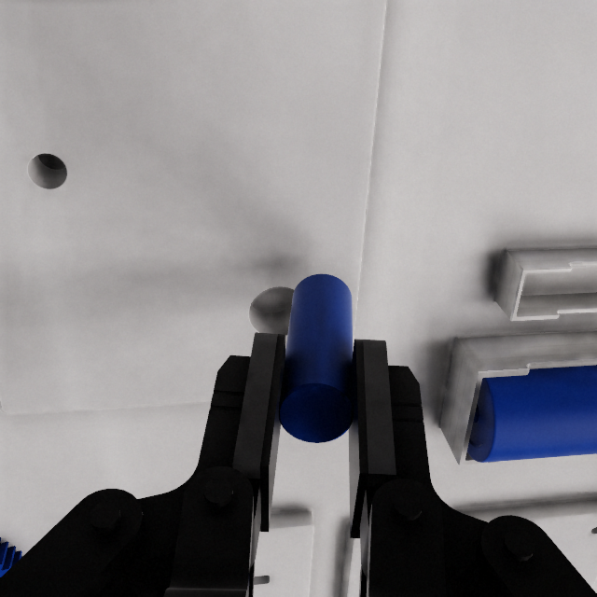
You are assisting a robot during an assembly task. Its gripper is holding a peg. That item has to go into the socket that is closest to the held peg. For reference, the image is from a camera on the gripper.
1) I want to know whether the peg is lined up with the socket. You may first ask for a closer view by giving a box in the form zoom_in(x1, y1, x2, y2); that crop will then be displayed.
zoom_in(150, 120, 480, 450)
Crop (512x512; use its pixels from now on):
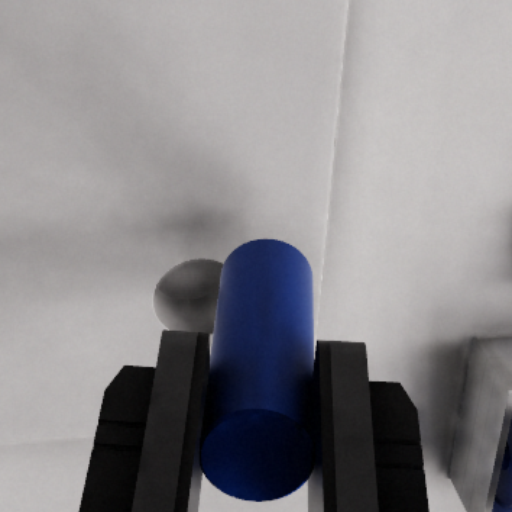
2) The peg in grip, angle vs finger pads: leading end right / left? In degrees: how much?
0°
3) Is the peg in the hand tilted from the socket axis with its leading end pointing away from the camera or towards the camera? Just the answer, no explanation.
away
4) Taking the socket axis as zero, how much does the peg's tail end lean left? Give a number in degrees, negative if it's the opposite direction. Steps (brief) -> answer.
Leading end at (266, 278)
30 mm back along its center line: (261, 377)
If it were straight, that would be at (303, 378)
The difference has a component of 40.2 px left
At about 6.64 px/mm, that's 40.2 / 6.64 = 6.1 mm
Its tail end leans asin(6.1 / 30) = 12° that way, so its leading end points right
Final answer: 12
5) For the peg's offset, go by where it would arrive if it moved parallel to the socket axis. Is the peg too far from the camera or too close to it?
Too close to the camera, by 7.4 mm.
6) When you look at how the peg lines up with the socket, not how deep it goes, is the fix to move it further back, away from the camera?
Yes
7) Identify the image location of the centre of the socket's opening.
(198, 298)
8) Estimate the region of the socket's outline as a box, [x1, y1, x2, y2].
[153, 259, 242, 337]
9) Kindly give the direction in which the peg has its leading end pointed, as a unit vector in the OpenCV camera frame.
[0.06, -0.50, 0.87]
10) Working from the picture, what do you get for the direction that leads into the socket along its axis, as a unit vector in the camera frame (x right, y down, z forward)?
[-0.15, -0.50, 0.85]
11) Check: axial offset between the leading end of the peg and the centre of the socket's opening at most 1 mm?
no
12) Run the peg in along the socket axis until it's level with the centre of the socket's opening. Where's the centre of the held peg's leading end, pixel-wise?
(255, 245)
